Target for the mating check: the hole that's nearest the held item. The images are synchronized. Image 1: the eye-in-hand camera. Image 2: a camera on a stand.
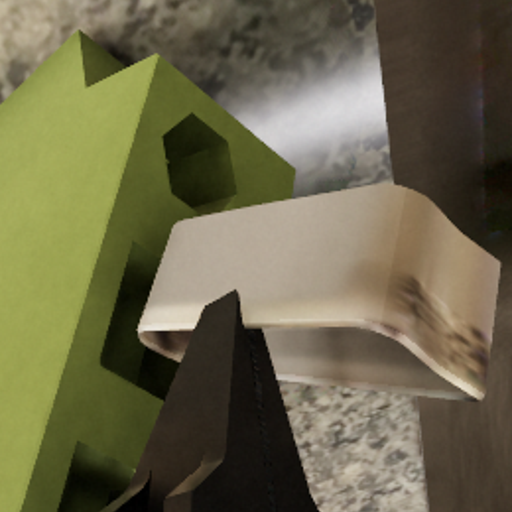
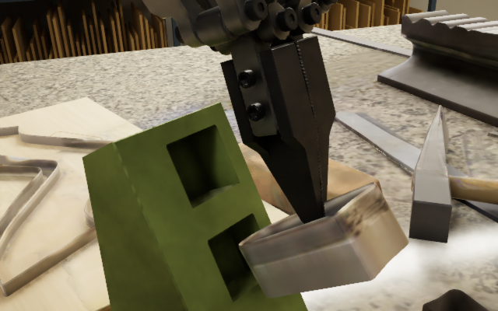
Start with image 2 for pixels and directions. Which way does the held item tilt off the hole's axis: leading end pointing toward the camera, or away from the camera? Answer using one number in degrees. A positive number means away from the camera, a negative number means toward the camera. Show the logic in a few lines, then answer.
If it were straight, the held item would be seen about 40° from end-on
It's seen about 38° from end-on
Its rear end leans 40 - 38 = 2° toward the camera, so its leading end points away from the camera
Answer: 2

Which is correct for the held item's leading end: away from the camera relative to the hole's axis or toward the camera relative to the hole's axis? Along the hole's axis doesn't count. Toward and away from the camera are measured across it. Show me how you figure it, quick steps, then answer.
Image 2: leading end at (258, 263), hole at (243, 255)
Image 1: leading end at (169, 296), hole at (163, 328)
Let g be the gap along the axis, d the offset away from image 2's camera, and s the offset downward in image 2
s ≈ 2.9 mm
In image 2 it looks 5.0 mm out along the axis: 0.63 g + 0.78 d - 0.01 s = 5.0
In image 1 it looks 2.0 mm out along the axis: 0.7 g - 0.4 d + 0.59 s = 2.0
Solving: g = 2.8 mm, d = 4.2 mm
Answer: Away

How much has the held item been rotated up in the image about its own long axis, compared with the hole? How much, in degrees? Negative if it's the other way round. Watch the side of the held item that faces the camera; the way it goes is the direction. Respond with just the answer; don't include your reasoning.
-1

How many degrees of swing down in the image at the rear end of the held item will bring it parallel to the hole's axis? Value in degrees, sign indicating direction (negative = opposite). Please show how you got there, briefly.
Leading end at (258, 263)
50 mm back along its center line: (362, 230)
If it were straight, that would be at (372, 255)
The difference has a component of 26.1 px up in the image
At about 3.59 px/mm, that's 26.1 / 3.59 = 7.3 mm
Its rear end leans asin(7.3 / 50) = 8° that way, so its leading end points down in the image
Answer: 8

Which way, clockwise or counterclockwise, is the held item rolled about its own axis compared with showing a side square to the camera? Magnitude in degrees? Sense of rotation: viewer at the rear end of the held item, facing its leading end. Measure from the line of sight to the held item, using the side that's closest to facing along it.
Counterclockwise, 15°
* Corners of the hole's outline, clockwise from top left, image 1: (132, 240), (217, 297), (193, 418), (98, 364)
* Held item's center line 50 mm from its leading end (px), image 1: (407, 292)
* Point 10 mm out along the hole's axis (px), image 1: (202, 321)
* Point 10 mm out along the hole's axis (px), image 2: (261, 254)
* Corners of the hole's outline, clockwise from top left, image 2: (206, 241), (252, 212), (276, 269), (233, 302)
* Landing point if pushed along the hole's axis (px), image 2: (253, 263)
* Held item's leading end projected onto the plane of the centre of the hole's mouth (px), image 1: (158, 299)
